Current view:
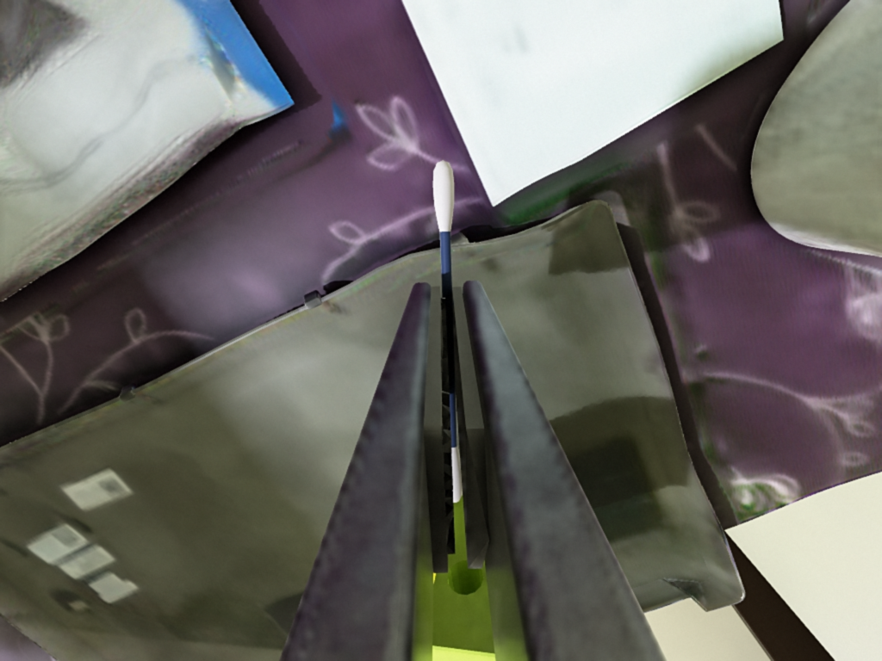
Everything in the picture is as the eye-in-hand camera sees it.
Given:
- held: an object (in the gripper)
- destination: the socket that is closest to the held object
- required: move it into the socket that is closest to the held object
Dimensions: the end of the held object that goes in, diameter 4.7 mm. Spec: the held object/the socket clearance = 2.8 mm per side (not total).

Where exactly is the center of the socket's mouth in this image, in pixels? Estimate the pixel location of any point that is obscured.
(465, 576)
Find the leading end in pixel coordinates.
(454, 501)
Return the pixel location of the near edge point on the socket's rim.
(467, 594)
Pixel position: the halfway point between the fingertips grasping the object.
(448, 333)
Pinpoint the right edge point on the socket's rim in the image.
(483, 573)
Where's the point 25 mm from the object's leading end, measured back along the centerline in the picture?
(451, 406)
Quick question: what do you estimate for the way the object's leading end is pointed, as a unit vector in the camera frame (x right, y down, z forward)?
[0.04, 0.99, 0.16]
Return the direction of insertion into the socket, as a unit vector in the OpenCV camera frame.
[0.12, 0.94, 0.33]
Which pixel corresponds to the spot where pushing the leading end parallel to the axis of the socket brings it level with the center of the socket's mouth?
(466, 584)
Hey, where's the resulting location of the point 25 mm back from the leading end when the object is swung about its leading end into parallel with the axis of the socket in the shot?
(442, 415)
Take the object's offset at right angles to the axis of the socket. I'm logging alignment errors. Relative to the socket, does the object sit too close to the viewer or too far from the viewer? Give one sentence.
It sits too close to the viewer.
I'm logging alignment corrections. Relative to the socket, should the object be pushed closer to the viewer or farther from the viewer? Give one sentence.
It should be pushed farther from the viewer.
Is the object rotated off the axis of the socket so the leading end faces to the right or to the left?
left
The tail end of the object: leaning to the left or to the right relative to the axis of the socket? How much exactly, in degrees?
6 degrees right
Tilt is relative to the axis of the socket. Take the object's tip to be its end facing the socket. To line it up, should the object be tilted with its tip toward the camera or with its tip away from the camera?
Tilt it 10° with its tip away from the camera.
